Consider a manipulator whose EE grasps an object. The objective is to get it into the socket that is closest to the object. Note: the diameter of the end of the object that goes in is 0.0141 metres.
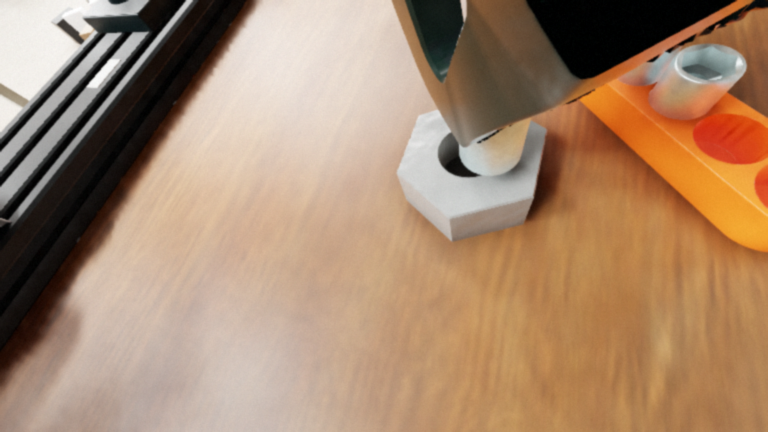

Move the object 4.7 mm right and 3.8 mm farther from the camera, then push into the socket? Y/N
No. That move goes the wrong way. Move the object 4.7 mm left and 3.8 mm farther from the camera. Then guide it straight in.
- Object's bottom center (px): (489, 151)
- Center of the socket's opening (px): (469, 150)
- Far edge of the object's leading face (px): (490, 127)
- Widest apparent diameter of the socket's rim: 66 px
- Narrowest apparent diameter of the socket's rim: 51 px
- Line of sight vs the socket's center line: 36.5°
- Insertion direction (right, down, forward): [0.24, 0.42, 0.87]
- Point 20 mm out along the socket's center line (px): (470, 90)
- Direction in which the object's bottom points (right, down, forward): [0.22, 0.41, 0.89]
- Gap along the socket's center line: 4.7 mm
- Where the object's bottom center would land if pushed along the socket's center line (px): (488, 163)
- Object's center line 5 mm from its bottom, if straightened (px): (490, 137)
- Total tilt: 1.4°
